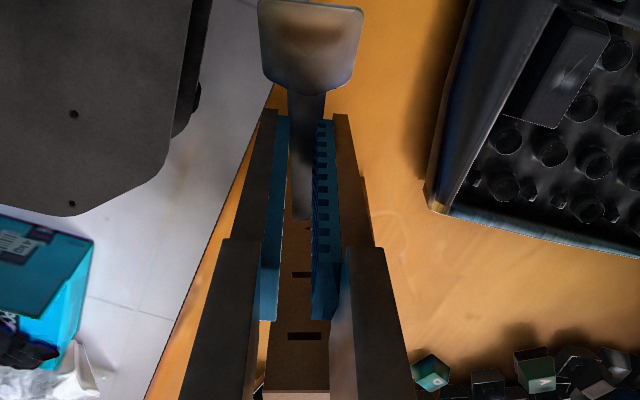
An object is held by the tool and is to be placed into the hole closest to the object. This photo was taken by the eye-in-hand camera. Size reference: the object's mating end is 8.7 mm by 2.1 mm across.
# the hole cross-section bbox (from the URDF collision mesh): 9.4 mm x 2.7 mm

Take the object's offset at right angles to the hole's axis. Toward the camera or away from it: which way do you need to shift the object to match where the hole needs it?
Away

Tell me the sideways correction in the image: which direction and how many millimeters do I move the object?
Right, 0.8 mm

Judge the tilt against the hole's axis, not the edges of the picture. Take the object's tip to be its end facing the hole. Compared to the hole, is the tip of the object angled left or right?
Left.

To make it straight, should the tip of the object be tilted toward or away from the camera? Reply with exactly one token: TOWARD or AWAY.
TOWARD

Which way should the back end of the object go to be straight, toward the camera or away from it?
Away from the camera, by 5°.
